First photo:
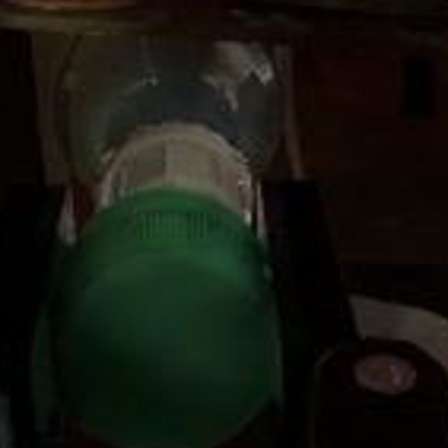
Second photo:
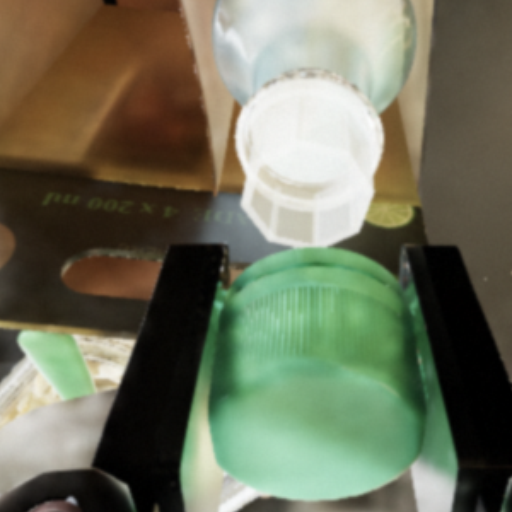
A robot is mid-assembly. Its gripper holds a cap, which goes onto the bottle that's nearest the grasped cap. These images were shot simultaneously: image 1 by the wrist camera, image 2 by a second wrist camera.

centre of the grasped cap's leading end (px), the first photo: (166, 280)
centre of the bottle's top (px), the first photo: (177, 239)
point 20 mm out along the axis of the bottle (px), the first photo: (181, 301)
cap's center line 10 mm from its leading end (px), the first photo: (165, 319)
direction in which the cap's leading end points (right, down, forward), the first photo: [-0.06, -0.28, 0.96]
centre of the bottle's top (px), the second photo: (306, 198)
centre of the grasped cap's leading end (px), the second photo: (315, 320)
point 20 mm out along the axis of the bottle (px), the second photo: (302, 283)
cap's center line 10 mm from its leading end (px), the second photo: (316, 378)
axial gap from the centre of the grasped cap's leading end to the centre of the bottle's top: 22.5 mm
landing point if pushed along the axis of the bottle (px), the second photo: (317, 220)
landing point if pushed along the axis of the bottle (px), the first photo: (164, 213)
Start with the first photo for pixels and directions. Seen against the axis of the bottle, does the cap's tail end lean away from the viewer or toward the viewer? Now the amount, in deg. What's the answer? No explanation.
0°
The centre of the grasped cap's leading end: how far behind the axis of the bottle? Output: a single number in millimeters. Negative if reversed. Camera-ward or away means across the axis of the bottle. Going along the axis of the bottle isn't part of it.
-4.2
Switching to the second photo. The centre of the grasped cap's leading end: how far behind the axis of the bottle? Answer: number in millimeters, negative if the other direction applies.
4.2
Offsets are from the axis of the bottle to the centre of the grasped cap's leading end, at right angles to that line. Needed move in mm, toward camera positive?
4.2 mm
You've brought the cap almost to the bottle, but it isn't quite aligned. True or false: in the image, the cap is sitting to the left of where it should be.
False
